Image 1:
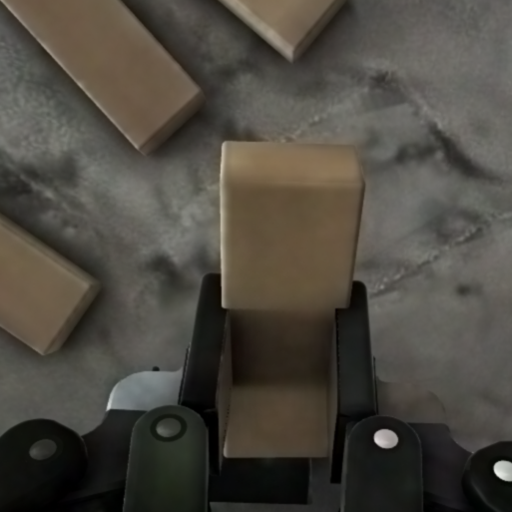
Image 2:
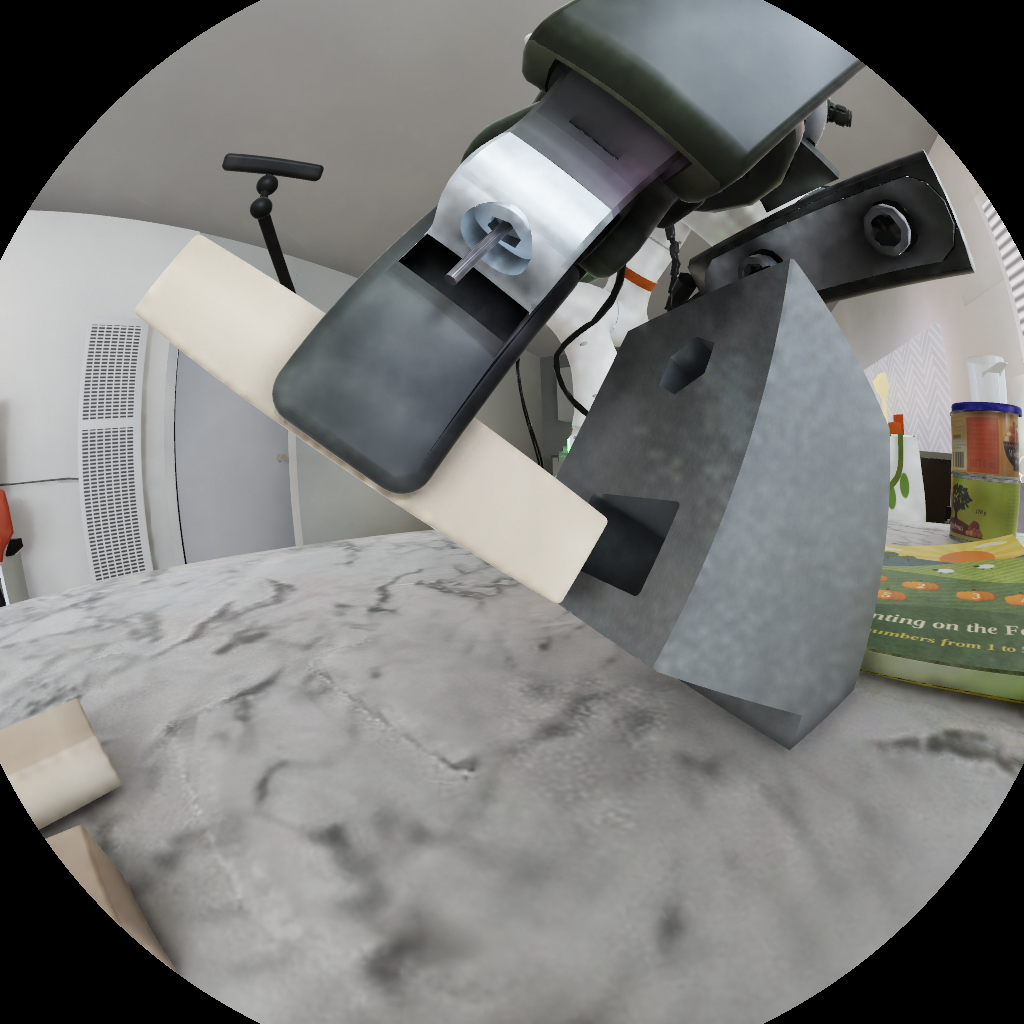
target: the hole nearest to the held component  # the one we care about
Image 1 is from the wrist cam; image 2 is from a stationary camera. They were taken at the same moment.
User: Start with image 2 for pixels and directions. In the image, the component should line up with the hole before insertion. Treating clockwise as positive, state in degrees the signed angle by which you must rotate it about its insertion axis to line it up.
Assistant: +3°

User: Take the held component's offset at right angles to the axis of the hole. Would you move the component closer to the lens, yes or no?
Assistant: Yes

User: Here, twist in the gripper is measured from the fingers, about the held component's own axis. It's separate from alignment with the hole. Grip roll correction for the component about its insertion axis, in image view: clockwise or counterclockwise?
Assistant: clockwise

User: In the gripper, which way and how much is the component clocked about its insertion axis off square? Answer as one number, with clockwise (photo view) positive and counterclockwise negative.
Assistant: -4°

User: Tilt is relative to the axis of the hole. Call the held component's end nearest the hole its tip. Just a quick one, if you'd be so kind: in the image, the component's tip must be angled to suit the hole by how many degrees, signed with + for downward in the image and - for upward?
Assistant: -6°

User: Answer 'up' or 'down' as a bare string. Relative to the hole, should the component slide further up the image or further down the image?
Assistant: up
